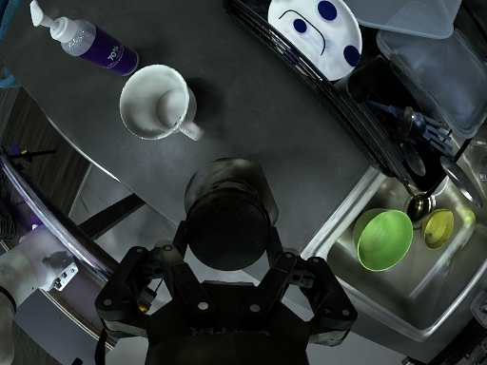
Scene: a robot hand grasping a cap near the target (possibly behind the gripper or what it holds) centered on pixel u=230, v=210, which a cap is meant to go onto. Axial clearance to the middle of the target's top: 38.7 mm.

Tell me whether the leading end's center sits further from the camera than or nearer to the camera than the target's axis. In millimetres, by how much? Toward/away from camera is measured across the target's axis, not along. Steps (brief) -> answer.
Leading end at (227, 228), target at (230, 210)
Gap along the axis ≈ 38.7 mm
Pushed straight on, it lands at (231, 213)
Its miss has a component of 3.3 px further from the camera
Scale that way ≈ 0.93 px/mm
Offset = 3.3 / 0.93 = 3.5 mm
Answer: further, 3.5 mm

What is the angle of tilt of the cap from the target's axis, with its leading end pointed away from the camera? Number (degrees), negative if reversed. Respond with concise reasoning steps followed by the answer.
If it were straight, the cap would be seen about 23° from end-on
It's seen about 24° from end-on
Its rear end leans 24 - 23 = 1° further from the camera, so its leading end points nearer to the camera
Answer: -1

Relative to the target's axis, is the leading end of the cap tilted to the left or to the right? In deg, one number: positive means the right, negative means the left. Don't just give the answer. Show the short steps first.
Leading end at (227, 228)
10 mm back along its center line: (227, 232)
If it were straight, that would be at (226, 232)
The difference has a component of 1.0 px to the right
At about 1.21 px/mm, that's 1.0 / 1.21 = 0.8 mm
Its rear end leans asin(0.8 / 10) = 5° that way, so its leading end points to the left
Answer: -5

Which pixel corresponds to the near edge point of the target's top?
(237, 180)

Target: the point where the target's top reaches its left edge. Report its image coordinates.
(200, 203)

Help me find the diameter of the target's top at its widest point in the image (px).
62 px

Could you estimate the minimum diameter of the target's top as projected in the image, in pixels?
57 px

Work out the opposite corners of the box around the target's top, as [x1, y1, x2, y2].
[200, 180, 261, 238]

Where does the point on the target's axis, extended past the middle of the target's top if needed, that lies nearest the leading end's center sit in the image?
(227, 224)
